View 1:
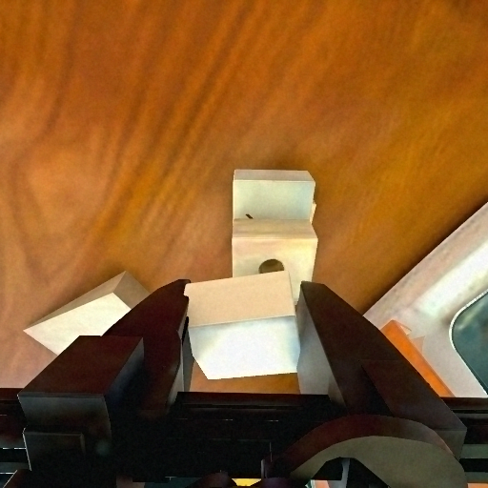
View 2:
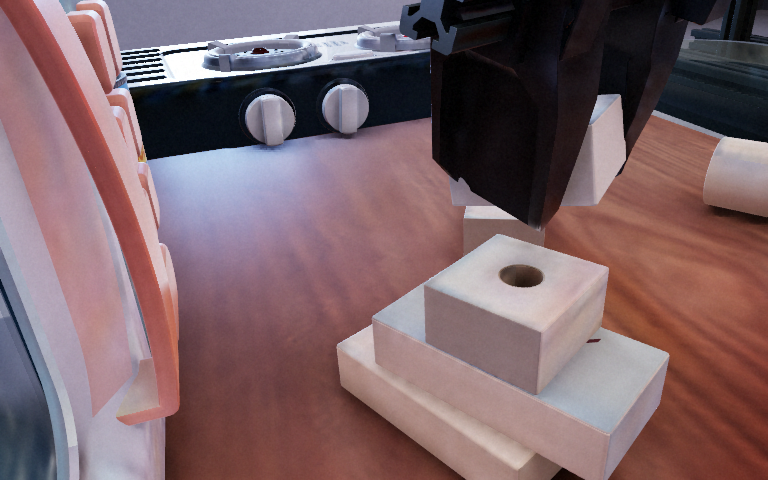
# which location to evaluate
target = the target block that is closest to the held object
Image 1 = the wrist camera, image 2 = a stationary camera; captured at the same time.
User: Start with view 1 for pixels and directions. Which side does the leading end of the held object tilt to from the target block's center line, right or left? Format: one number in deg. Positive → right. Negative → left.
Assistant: 1
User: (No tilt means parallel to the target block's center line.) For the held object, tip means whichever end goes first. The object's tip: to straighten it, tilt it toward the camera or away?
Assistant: Away, by 10°.
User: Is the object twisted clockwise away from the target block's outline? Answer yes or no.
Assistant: No
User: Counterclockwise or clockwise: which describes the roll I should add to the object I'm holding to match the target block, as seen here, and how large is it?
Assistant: Clockwise, 12°.
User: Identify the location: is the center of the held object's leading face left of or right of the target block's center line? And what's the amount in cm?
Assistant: 1.00 cm left
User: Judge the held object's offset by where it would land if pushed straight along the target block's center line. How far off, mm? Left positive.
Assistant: 10.0 mm
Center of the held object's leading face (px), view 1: (246, 307)
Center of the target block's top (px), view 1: (272, 271)
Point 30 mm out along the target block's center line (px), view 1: (281, 334)
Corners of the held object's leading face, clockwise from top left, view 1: (185, 283), (288, 269), (298, 327), (212, 336)
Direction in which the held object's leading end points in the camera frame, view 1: [0.01, -0.65, 0.76]
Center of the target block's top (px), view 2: (517, 275)
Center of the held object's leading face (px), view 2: (542, 182)
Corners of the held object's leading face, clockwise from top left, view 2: (451, 206), (501, 165), (626, 160), (597, 206)
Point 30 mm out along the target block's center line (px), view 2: (524, 143)
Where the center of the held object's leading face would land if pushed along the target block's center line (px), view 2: (536, 256)
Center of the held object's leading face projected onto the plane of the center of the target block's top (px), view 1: (245, 273)
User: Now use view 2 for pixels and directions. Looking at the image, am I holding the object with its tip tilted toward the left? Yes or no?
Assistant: No
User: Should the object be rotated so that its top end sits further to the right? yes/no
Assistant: yes
